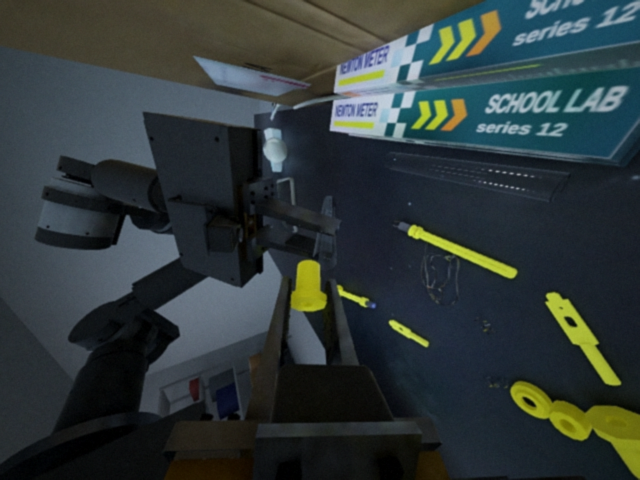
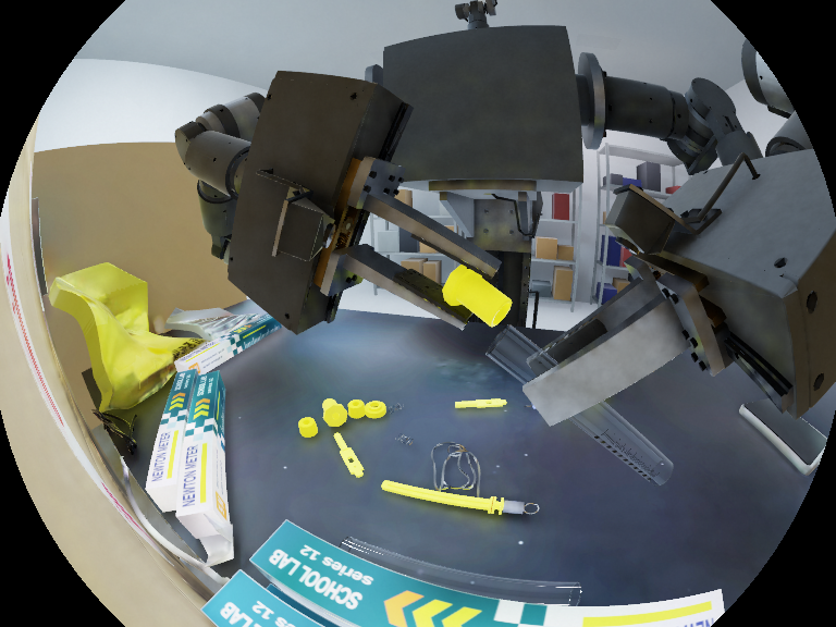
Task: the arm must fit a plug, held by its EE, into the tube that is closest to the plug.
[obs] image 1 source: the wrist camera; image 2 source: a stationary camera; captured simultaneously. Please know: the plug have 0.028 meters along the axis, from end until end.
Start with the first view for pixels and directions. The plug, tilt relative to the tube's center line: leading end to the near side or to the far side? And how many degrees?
21° to the near side
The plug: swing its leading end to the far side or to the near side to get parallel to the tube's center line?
Far side
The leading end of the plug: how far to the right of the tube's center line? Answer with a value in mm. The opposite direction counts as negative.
-11.2
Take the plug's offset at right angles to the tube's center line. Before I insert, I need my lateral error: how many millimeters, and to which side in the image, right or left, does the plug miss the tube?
11.2 mm, left
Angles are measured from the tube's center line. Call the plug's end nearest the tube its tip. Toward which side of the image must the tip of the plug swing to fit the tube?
Right
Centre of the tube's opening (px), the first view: (324, 262)
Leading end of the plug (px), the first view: (308, 265)
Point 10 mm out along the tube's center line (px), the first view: (324, 270)
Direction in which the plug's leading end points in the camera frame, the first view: [0.00, -0.77, 0.64]
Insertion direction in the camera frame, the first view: [0.06, -0.48, 0.87]
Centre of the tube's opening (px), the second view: (497, 339)
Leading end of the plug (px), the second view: (501, 313)
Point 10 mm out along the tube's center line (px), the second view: (481, 326)
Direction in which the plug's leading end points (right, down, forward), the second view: [0.65, 0.58, -0.49]
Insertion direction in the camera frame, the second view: [0.79, 0.60, -0.14]
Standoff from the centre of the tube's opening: 6.0 mm
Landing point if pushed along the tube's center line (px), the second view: (511, 321)
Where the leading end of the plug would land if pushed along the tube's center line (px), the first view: (309, 261)
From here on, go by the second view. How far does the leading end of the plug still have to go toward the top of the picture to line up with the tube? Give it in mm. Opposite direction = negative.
-10.9
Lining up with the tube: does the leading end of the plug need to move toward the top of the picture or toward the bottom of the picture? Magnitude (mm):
10.9 mm down
